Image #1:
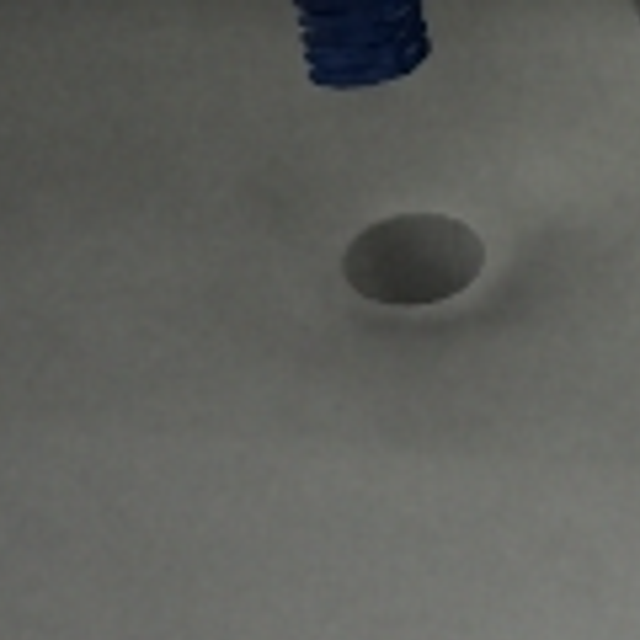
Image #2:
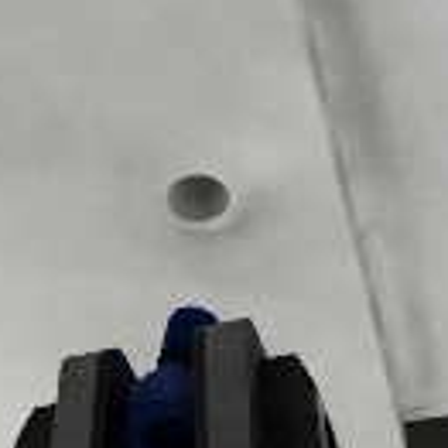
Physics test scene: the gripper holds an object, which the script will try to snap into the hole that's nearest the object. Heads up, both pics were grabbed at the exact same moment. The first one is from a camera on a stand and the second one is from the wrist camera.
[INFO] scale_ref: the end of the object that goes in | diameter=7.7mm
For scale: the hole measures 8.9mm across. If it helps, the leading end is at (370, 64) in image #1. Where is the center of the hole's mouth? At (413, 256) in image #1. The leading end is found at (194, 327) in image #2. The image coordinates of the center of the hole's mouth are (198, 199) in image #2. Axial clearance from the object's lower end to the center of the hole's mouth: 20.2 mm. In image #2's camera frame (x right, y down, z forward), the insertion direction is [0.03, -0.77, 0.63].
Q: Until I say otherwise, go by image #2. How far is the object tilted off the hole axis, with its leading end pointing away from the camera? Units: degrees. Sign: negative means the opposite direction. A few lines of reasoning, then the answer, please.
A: If it were straight, the object would be seen about 49° from end-on
It's seen about 32° from end-on
Its tail end leans 49 - 32 = 17° closer to the camera, so its leading end points farther from the camera
So: +17
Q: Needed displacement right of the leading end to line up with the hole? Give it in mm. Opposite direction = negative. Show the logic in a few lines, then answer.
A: Leading end at (194, 327), hole at (198, 199)
Gap along the axis ≈ 20.2 mm
Pushed straight in, it lands at (196, 226)
Its miss has a component of 0.6 px left
Scale that way ≈ 6.77 px/mm
Offset = 0.6 / 6.77 = 0.1 mm
So: +0.1
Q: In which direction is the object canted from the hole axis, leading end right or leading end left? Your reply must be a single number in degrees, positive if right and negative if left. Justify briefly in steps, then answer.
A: Leading end at (194, 327)
20 mm back along its center line: (176, 409)
If it were straight, that would be at (192, 444)
The difference has a component of 15.9 px left
At about 7.83 px/mm, that's 15.9 / 7.83 = 2.0 mm
Its tail end leans asin(2.0 / 20) = 6° that way, so its leading end points right
So: +6
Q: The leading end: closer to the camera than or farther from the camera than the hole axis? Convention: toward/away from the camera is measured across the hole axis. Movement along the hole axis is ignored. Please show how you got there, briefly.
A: Image #2: leading end at (194, 327), hole at (198, 199)
Image #1: leading end at (370, 64), hole at (413, 256)
Let g be the gap along the axis, d the offset away from image #2's camera, and s the offset to the right in image #2
s ≈ -0.1 mm
In image #2 it looks 17.7 mm out along the axis: 0.68 g + 0.73 d = 17.7
In image #1 it looks 12.0 mm out along the axis: 0.76 g - 0.64 d - 0.1 s = 12.0
Solving: g = 20.3 mm, d = 5.4 mm
So: farther
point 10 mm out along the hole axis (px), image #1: (396, 137)
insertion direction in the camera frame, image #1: [0.01, 0.67, 0.74]
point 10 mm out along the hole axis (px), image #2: (197, 248)
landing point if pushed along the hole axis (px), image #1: (407, 311)
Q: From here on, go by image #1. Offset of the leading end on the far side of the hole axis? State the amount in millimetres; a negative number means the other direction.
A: -5.3
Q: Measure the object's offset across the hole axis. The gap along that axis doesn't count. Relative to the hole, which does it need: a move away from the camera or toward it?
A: away
